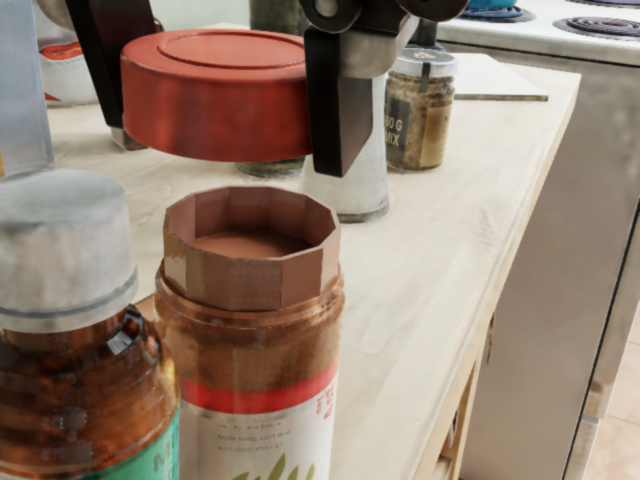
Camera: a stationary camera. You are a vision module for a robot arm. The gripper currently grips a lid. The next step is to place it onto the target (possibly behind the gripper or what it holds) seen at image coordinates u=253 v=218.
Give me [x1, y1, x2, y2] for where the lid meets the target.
[0, 0, 360, 360]
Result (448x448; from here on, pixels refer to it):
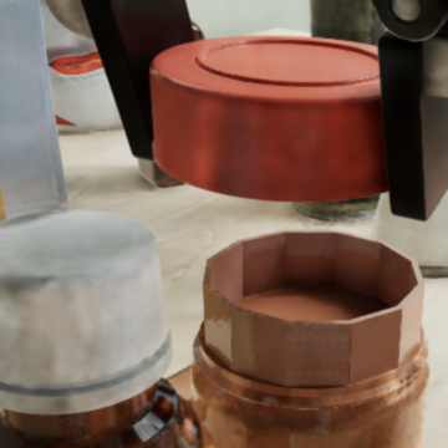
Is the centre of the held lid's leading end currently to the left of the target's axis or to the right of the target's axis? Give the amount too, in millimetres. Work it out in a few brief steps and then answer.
Bottom at (293, 153), target at (315, 271)
Gap along the axis ≈ 28.0 mm
Pushed straight on, it lands at (293, 276)
Its miss has a component of 22.1 px left
Scale that way ≈ 4.52 px/mm
Offset = 22.1 / 4.52 = 4.9 mm
=> 4.9 mm left
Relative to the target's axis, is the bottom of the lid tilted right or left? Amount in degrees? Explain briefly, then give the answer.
Bottom at (293, 153)
10 mm back along its center line: (293, 106)
If it were straight, that would be at (293, 105)
The difference has a component of 0.4 px right
At about 5.01 px/mm, that's 0.4 / 5.01 = 0.1 mm
Its rear end leans asin(0.1 / 10) = 1° that way, so its bottom points left
=> 1 deg left
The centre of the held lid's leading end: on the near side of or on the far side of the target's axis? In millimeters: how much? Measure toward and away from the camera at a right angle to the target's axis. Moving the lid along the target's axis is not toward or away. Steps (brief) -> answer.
Bottom at (293, 153), target at (315, 271)
Gap along the axis ≈ 28.0 mm
Pushed straight on, it lands at (293, 276)
Its miss has a component of 4.8 px to the near side
Scale that way ≈ 1.94 px/mm
Offset = 4.8 / 1.94 = 2.5 mm
=> 2.5 mm to the near side
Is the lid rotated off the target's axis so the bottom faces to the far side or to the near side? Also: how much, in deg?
1 deg to the far side
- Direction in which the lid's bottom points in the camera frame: [-0.07, 0.88, 0.46]
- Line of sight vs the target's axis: 65 deg
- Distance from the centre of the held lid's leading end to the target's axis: 5.5 mm
